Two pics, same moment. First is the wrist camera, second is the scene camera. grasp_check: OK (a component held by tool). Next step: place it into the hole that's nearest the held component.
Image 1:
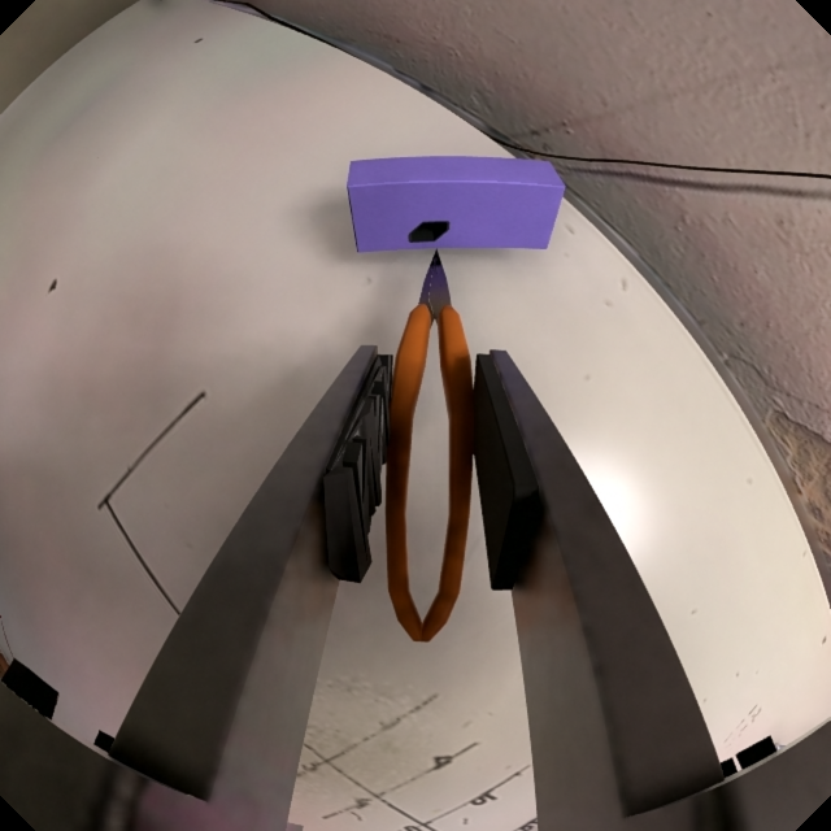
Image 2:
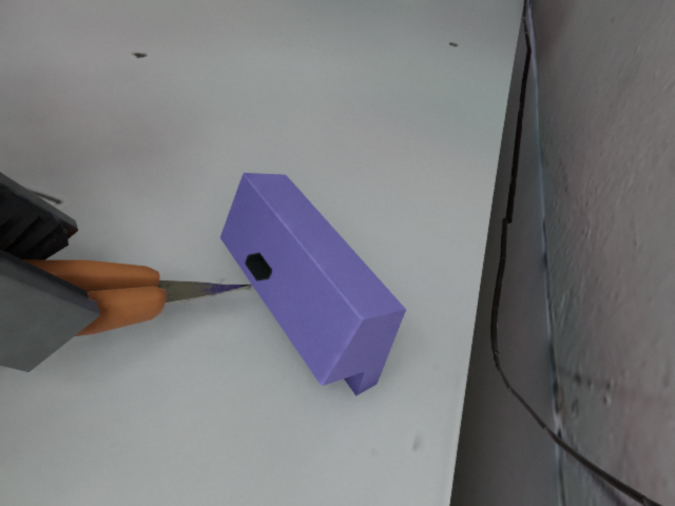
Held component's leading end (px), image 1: (436, 249)
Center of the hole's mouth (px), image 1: (428, 231)
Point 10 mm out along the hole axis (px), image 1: (431, 252)
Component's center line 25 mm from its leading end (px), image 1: (434, 308)
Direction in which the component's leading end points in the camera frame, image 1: [0.05, -0.90, 0.43]
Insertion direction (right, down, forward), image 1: [-0.06, -0.90, 0.43]
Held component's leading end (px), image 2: (250, 286)
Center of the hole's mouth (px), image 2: (258, 266)
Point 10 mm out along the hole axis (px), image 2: (228, 270)
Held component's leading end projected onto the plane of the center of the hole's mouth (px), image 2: (255, 286)
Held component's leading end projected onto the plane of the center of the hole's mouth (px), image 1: (435, 246)
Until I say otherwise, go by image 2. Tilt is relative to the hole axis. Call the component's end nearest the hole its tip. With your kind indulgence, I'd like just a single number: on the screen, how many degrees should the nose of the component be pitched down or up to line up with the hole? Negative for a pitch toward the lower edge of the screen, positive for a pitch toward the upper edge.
+4°
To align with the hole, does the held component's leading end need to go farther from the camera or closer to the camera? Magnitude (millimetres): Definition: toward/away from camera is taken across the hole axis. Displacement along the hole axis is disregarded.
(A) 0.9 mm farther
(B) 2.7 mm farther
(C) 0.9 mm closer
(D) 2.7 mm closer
D
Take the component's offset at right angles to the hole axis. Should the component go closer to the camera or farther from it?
Closer
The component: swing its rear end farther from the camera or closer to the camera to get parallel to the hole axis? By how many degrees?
4° closer
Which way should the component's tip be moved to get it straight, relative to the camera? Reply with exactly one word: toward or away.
away
